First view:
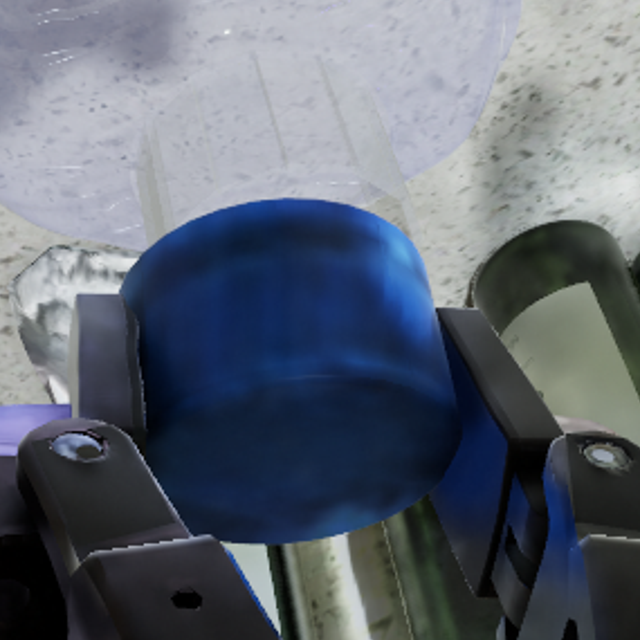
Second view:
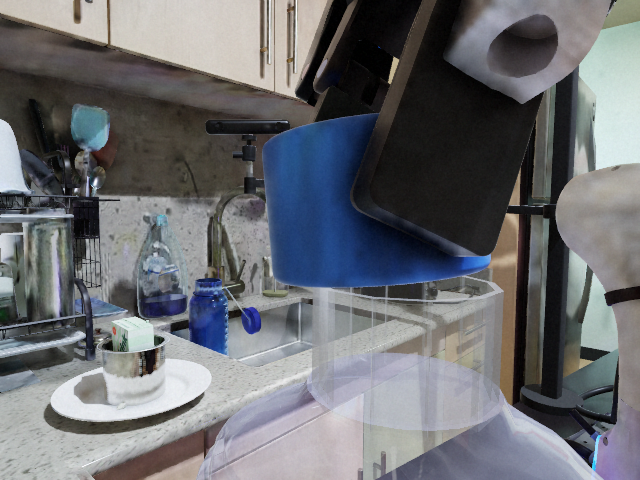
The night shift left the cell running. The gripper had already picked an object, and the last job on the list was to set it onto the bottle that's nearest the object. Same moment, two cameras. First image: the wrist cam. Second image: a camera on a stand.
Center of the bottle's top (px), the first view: (290, 263)
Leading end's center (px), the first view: (271, 296)
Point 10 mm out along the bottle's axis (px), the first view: (306, 321)
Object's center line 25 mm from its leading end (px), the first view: (292, 461)
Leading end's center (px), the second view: (378, 272)
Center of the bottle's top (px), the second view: (403, 282)
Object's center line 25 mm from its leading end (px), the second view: (368, 146)
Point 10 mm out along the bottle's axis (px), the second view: (405, 232)
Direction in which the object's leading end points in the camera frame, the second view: [0.09, 1.00, 0.04]
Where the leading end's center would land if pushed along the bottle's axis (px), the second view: (378, 281)
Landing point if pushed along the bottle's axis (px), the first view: (268, 286)
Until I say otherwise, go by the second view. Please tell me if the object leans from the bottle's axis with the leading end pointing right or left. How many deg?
Right, 6°
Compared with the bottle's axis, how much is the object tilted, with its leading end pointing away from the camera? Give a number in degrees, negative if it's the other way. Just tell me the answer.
-1
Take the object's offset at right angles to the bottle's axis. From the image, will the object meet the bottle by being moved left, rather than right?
No
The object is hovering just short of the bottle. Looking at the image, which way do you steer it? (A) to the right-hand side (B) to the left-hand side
A
